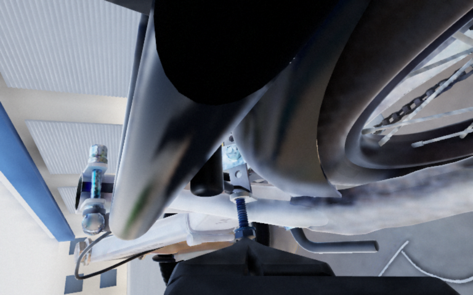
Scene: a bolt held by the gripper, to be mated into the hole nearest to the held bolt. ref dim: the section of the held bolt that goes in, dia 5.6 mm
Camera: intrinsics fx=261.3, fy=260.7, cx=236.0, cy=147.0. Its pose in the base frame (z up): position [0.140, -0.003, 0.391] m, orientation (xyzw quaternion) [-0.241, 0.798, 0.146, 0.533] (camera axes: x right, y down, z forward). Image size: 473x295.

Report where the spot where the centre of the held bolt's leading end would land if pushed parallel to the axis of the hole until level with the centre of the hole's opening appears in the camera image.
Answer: [239, 195]
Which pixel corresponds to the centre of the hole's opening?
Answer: [239, 198]
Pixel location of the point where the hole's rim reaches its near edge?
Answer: [239, 197]
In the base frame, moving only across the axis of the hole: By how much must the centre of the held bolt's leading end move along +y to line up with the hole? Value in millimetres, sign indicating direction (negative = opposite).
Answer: 5.9
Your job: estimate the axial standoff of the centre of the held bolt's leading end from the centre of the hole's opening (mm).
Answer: 2.7
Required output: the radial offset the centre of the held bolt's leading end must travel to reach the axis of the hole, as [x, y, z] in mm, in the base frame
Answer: [3.3, 5.9, -3.0]
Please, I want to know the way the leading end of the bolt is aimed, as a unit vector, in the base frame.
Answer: [0.90, -0.44, -0.05]
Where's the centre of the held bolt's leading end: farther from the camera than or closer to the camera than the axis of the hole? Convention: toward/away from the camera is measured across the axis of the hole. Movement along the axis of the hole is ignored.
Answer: Closer
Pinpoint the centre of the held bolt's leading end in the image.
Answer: [240, 200]
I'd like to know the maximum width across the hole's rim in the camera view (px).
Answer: 12
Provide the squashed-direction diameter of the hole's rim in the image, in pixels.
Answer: 3
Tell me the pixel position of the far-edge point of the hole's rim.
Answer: [240, 200]
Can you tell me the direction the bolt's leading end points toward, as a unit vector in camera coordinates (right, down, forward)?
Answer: [-0.14, -0.85, 0.51]
